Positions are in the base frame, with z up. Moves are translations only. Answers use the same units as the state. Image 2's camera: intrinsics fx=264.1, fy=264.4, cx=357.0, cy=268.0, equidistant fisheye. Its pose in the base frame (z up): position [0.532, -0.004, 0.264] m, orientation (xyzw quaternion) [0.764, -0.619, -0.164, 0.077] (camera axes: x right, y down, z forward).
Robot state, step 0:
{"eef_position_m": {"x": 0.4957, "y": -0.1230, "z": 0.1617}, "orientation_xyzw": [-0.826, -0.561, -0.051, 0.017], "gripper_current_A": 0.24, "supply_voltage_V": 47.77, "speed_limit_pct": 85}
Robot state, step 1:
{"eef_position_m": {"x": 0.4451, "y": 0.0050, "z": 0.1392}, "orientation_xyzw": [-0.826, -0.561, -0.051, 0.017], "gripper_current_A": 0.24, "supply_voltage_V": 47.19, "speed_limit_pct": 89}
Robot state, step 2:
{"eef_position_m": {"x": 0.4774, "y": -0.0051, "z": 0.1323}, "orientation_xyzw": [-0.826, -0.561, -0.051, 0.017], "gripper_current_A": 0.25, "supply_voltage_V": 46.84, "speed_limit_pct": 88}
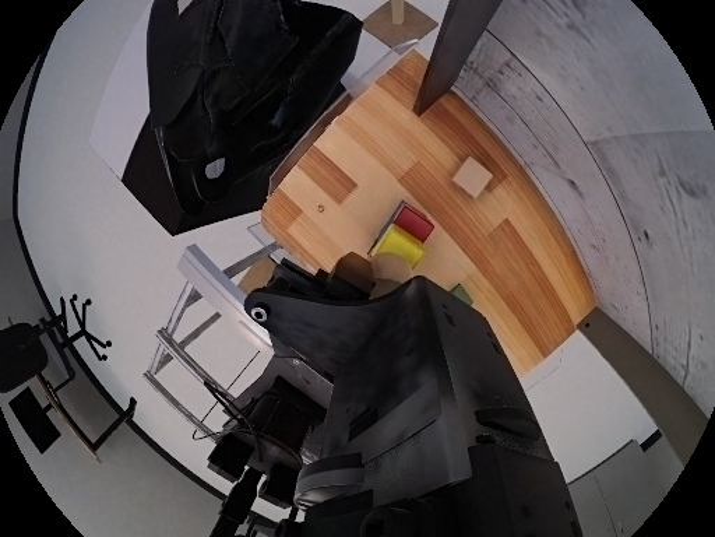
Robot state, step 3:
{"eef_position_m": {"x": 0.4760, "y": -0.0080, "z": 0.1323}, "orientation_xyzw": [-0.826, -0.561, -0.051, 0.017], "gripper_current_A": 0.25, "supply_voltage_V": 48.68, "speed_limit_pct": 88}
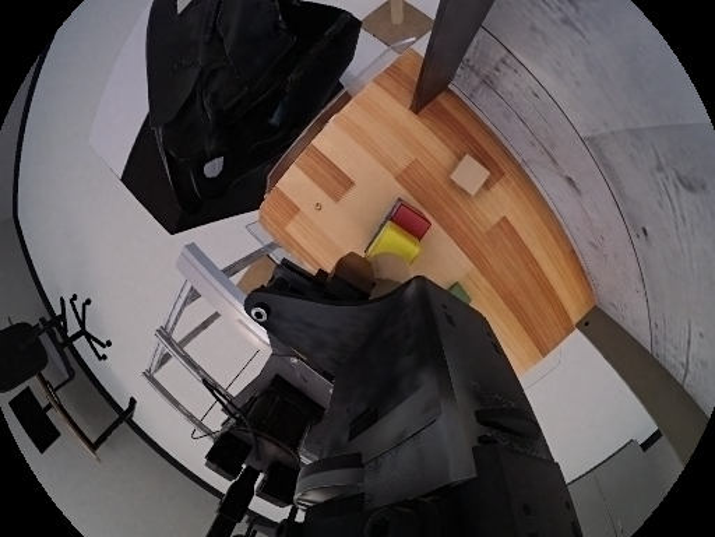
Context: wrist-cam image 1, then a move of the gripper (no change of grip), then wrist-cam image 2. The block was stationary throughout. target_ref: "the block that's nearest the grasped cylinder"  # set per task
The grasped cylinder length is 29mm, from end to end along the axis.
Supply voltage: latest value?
48.68 V

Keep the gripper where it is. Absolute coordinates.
{"x": 0.4760, "y": -0.0080, "z": 0.1323}
